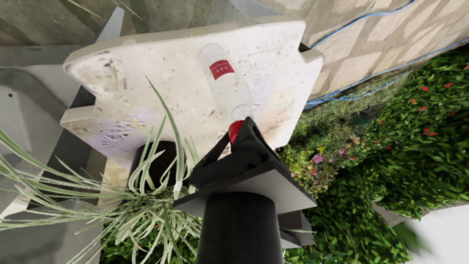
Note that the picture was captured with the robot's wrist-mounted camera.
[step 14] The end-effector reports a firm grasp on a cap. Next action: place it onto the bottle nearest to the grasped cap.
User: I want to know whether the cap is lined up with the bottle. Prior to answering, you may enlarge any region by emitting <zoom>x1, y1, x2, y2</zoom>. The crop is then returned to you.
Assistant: <zoom>180, 80, 280, 180</zoom>
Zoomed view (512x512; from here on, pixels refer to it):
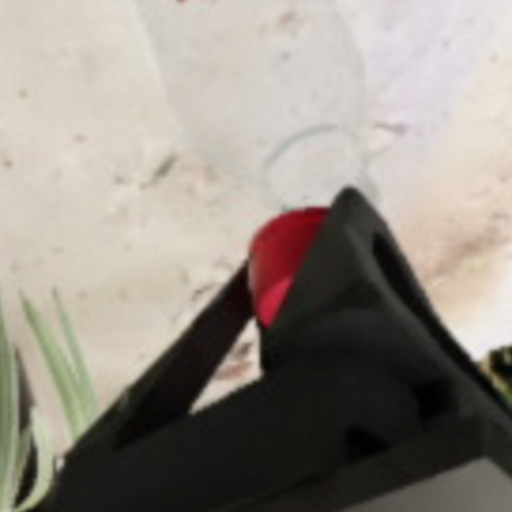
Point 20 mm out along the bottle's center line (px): (366, 269)
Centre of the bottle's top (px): (336, 213)
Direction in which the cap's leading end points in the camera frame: [-0.11, -0.80, 0.60]
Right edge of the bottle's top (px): (379, 191)
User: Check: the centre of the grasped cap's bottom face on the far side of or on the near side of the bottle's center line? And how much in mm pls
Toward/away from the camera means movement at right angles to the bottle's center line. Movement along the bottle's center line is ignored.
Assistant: 5.4 mm to the near side
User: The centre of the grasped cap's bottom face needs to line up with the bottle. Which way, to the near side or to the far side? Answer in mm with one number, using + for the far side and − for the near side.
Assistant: 5.4
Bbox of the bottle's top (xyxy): [292, 178, 380, 245]
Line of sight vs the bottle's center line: 52.9°
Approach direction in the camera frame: [-0.33, -0.75, 0.58]
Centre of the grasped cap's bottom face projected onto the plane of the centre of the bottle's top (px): (295, 220)
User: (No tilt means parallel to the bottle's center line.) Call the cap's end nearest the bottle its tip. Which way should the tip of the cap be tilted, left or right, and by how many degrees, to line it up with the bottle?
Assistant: Left, 12.3 degrees
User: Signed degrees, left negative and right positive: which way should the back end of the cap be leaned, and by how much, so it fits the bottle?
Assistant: +12.3°
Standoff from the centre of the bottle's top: 10.0 mm
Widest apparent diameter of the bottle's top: 94 px
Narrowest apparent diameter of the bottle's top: 56 px
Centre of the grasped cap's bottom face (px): (309, 248)
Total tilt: 12.7°
